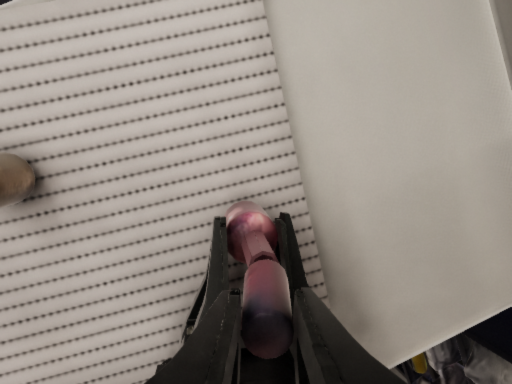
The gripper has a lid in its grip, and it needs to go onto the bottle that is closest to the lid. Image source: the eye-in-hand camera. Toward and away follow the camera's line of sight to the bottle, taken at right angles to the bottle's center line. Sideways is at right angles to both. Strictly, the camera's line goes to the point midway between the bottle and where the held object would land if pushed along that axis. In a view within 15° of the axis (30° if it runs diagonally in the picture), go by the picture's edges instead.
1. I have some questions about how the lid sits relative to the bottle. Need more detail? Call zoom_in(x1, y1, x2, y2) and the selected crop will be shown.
zoom_in(200, 220, 330, 350)
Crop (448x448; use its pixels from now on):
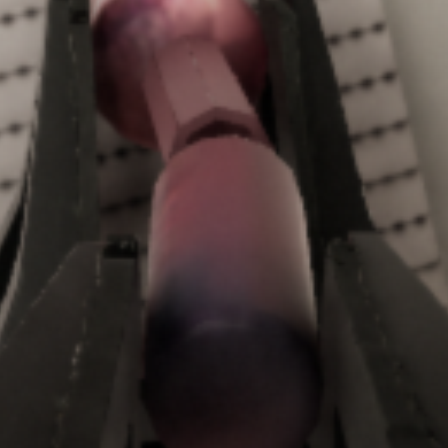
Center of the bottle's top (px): (221, 159)
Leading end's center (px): (226, 205)
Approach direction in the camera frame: [-0.14, -0.15, 0.98]
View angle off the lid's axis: 26 degrees
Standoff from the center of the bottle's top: 6.3 mm
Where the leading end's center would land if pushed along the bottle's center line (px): (217, 181)
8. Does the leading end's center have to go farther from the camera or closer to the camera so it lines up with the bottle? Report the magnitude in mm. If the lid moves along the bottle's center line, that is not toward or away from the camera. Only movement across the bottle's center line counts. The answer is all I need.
Closer, 2.2 mm
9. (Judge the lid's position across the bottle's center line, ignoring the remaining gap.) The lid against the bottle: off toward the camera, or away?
away
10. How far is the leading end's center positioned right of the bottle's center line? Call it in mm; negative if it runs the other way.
-1.4
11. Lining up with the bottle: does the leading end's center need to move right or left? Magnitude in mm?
Right, 1.4 mm
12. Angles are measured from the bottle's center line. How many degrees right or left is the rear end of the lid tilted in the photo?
9° left.
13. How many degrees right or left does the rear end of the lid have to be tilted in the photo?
9° right.
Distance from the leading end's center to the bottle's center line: 2.6 mm
